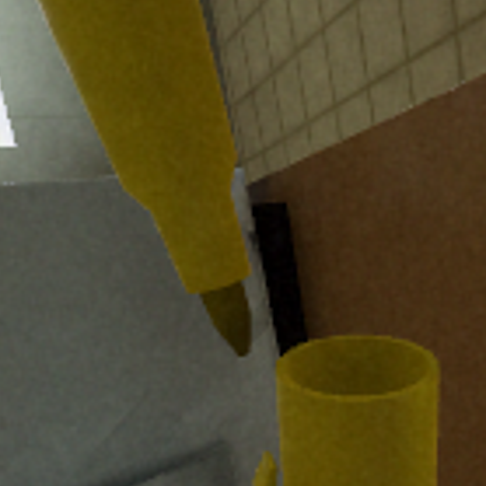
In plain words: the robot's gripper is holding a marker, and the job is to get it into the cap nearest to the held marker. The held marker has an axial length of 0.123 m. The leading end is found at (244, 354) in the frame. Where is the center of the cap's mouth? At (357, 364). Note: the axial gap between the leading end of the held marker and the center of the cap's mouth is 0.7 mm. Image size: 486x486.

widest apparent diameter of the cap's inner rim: 144 px
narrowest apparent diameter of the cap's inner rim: 58 px
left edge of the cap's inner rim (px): (284, 368)
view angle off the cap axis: 66 degrees
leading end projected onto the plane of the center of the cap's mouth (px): (245, 362)
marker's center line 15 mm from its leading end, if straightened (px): (221, 152)
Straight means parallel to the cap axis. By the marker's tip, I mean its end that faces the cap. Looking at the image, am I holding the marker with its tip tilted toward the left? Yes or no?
No
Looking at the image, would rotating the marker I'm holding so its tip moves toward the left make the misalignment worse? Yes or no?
No
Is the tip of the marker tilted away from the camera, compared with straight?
No
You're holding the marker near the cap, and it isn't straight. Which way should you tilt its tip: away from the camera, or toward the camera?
away
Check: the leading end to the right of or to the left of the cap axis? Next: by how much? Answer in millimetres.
left, 9 mm
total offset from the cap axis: 9 mm
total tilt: 14 degrees
